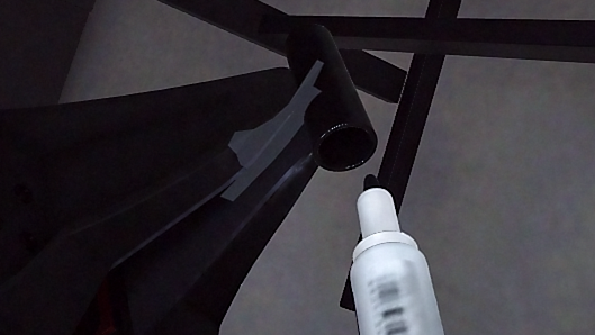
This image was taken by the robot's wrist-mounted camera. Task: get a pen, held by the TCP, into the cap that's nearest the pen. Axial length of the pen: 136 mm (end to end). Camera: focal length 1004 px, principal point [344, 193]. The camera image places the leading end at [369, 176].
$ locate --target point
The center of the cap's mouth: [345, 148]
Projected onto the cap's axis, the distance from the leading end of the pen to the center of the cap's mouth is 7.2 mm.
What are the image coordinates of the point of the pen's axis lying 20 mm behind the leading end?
[383, 243]
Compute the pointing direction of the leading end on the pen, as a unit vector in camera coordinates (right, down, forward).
[-0.12, -0.68, 0.73]
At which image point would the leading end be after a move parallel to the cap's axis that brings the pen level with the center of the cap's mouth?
[360, 152]
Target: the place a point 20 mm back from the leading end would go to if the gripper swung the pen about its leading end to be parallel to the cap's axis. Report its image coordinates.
[396, 246]
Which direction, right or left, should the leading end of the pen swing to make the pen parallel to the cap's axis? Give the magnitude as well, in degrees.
Left, 6°
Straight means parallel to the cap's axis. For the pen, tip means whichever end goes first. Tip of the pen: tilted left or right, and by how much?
Right by 6°
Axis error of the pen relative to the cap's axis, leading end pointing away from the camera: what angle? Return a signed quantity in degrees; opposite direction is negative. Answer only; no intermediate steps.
+6
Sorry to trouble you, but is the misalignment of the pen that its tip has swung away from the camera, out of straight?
Yes
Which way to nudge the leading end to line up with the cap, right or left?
Left
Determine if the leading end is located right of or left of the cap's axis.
Right
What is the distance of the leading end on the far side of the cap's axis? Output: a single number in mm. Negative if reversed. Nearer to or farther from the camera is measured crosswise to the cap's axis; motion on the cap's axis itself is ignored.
+2.8
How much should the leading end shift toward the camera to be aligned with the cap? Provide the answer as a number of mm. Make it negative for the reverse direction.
+2.8
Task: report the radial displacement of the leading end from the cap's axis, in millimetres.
3.9 mm
